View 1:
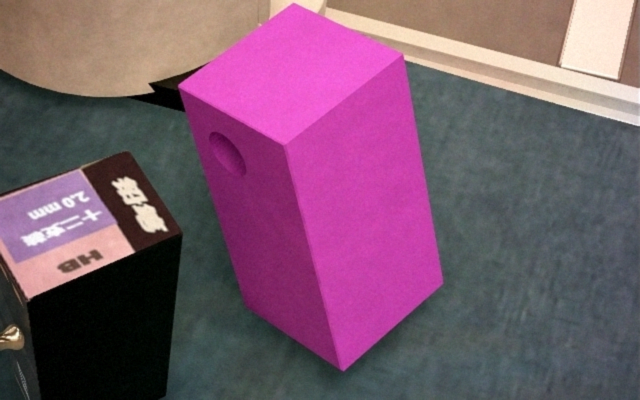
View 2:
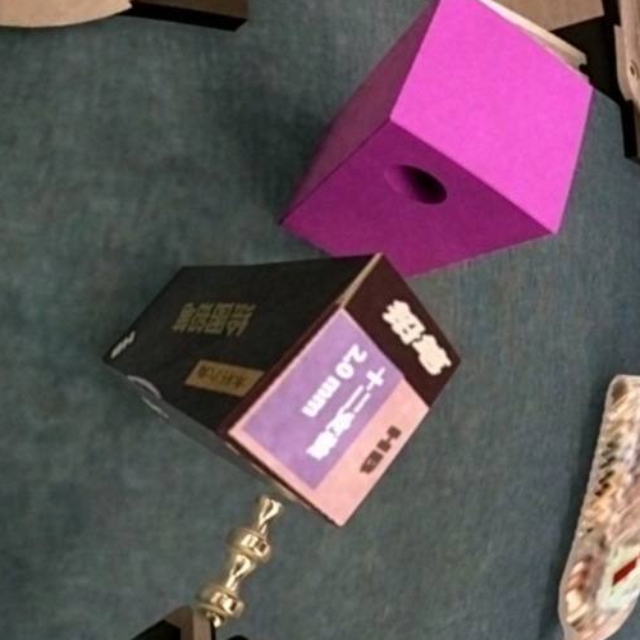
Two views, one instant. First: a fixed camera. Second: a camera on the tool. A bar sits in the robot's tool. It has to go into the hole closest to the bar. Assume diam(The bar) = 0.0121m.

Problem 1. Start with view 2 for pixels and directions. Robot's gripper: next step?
Swing the bar's tail end 22 degrees to the far side, pivoting on its leading end. Shift the bar 7 mm to the near side. Then push it straight in.

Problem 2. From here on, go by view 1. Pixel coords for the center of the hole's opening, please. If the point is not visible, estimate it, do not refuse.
(227, 154)

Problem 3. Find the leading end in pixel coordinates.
(21, 335)

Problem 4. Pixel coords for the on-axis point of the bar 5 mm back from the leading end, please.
(6, 339)

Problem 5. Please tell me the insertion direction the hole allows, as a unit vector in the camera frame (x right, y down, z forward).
[0.70, -0.57, 0.43]

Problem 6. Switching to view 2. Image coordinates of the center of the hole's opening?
(415, 184)

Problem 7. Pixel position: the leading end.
(272, 498)

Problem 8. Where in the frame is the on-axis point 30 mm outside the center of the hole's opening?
(374, 281)

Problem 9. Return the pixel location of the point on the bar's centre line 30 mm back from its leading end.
(217, 603)

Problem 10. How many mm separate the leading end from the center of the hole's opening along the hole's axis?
91 mm

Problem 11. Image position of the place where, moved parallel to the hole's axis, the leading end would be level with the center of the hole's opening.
(411, 195)

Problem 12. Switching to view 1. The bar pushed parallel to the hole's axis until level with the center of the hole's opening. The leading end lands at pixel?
(235, 171)
